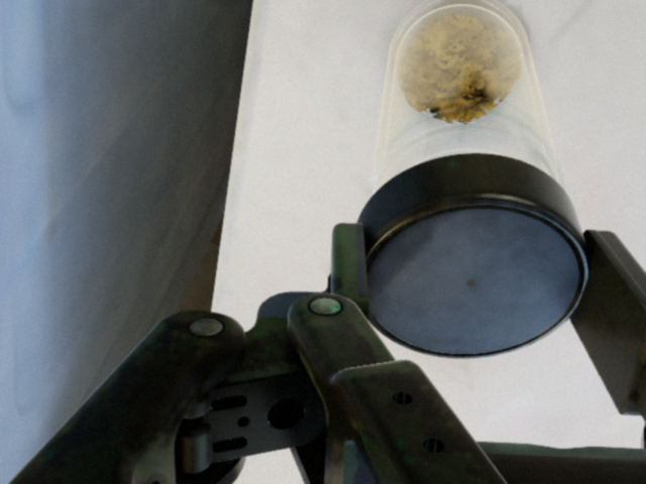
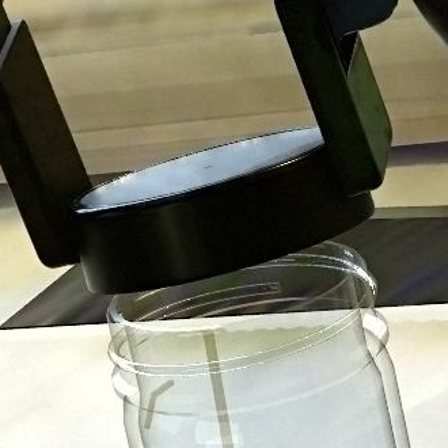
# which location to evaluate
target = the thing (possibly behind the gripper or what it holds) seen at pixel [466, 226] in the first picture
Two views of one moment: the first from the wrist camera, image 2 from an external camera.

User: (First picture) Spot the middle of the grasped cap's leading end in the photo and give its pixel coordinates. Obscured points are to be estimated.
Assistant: (464, 241)
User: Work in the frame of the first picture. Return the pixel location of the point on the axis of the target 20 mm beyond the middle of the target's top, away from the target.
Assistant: (467, 278)
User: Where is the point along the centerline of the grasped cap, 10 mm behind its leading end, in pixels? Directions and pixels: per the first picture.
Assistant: (468, 273)
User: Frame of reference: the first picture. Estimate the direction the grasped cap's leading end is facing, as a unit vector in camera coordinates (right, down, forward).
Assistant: [0.03, -0.68, 0.73]
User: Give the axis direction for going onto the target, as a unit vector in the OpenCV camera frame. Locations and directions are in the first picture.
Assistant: [0.14, -0.57, 0.81]
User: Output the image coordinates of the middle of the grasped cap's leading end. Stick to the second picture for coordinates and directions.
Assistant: (231, 248)
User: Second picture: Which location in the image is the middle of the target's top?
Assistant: (234, 282)
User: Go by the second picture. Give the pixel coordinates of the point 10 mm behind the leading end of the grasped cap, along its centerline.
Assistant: (215, 191)
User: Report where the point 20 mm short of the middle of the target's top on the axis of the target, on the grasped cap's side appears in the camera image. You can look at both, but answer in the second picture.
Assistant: (212, 170)
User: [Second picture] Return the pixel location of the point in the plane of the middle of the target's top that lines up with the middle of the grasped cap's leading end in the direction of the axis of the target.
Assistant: (238, 281)
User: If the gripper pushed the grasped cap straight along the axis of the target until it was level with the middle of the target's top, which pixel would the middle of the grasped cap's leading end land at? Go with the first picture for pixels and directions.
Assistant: (463, 227)
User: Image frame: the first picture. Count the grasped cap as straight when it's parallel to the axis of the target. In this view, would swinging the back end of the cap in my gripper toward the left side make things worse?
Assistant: No
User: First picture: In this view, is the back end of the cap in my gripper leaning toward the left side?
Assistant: No
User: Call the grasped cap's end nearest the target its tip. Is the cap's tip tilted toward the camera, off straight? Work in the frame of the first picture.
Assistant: Yes.
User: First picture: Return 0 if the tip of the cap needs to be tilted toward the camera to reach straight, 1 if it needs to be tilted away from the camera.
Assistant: 1
